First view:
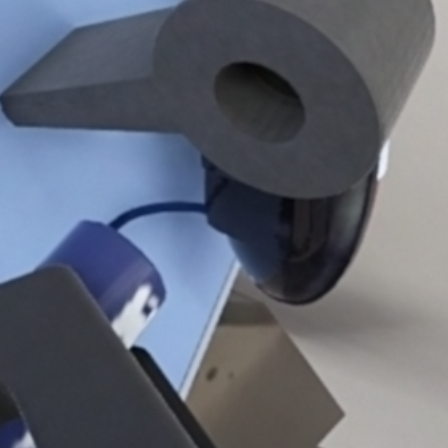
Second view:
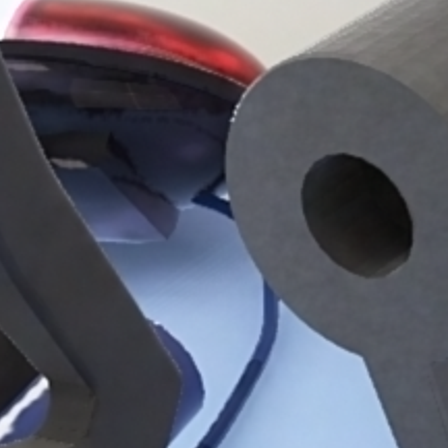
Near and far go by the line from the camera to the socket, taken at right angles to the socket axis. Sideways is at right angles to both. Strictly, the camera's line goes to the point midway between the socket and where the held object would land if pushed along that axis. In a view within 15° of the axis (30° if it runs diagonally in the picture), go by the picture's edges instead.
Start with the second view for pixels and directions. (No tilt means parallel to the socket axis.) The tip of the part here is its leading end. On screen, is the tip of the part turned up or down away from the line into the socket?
up

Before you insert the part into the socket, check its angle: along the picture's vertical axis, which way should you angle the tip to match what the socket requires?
Down

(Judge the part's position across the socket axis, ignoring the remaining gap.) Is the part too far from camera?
Yes
